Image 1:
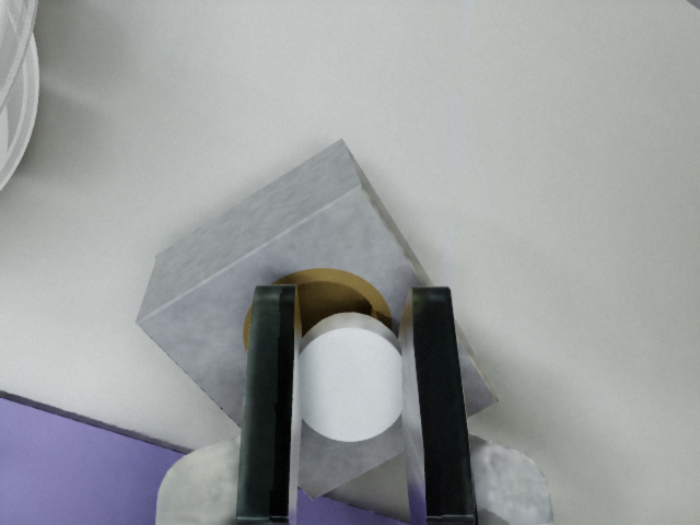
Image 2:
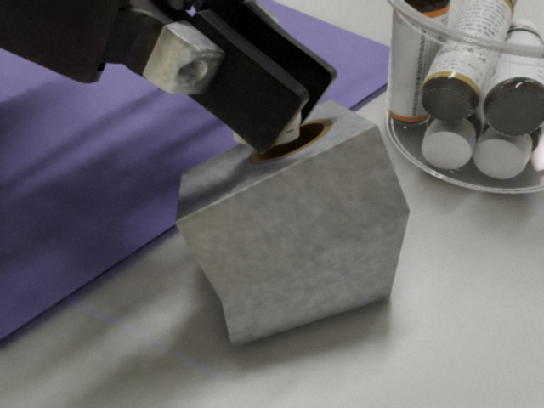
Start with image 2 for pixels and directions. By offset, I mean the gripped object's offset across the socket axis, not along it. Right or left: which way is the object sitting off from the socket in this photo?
left
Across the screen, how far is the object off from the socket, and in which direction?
6.0 mm to the left
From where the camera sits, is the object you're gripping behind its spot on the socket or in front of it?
In front
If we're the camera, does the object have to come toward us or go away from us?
away from us
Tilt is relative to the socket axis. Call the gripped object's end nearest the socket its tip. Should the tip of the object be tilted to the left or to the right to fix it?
The tip should be tilted to the right.
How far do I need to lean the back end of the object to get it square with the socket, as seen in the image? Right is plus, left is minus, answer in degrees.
-21.3°
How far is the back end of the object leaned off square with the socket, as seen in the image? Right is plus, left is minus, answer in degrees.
21.3°
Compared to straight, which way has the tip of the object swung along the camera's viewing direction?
Away from the camera
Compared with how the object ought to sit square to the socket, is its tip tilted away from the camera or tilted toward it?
Away from the camera
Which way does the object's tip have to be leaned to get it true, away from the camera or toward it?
Toward
